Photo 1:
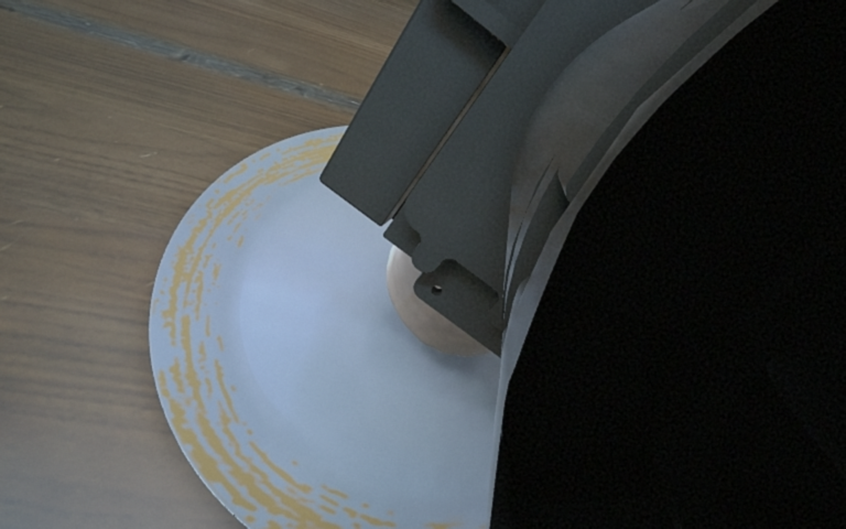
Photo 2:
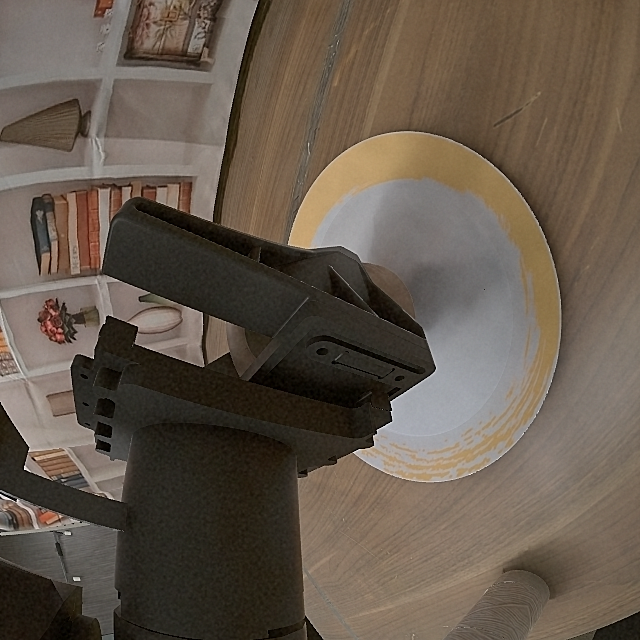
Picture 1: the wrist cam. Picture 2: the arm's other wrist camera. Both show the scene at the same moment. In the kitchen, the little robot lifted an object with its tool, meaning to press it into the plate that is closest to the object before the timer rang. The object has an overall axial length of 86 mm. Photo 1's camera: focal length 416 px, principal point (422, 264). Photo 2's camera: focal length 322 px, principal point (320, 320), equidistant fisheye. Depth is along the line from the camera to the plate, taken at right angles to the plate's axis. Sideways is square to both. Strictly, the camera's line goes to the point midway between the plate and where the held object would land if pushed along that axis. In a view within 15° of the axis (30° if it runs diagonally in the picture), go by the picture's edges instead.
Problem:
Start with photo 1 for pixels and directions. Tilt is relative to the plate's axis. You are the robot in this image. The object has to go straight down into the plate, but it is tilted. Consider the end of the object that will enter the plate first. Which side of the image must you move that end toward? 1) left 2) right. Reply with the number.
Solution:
2
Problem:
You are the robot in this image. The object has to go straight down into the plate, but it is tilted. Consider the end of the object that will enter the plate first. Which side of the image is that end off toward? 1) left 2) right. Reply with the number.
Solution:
1
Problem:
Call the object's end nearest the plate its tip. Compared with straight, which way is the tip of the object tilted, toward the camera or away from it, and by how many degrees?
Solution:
Away from the camera, 3°
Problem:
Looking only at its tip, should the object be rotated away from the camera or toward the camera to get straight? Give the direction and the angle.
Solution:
Toward the camera, 3°
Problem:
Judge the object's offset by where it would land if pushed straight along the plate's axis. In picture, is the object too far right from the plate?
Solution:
Yes
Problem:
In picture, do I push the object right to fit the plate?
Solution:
No
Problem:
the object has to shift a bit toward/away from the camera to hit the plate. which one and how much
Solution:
away, 7.4 mm
